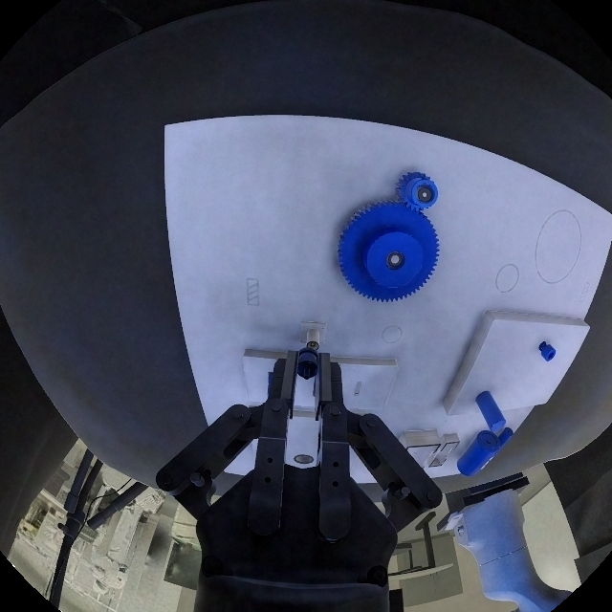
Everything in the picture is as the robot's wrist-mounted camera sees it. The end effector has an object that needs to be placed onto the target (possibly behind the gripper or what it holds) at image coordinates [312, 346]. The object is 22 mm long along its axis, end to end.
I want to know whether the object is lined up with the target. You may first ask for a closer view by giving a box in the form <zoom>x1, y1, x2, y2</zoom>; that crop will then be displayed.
<zoom>240, 310, 340, 410</zoom>
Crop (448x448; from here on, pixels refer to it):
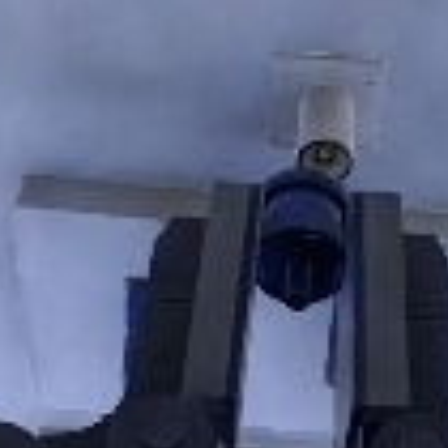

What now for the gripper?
Tilt the object's rear end 5° further from the camera, pivoting on its leading end. Shift the object 3 mm to the right and 7 mm nearer to the camera. Then push it straight on.
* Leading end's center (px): (303, 207)
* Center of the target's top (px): (324, 164)
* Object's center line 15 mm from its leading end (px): (299, 268)
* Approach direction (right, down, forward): [0.05, -0.47, 0.88]
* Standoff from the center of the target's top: 2 mm
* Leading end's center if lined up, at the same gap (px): (324, 172)
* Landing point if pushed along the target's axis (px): (303, 198)
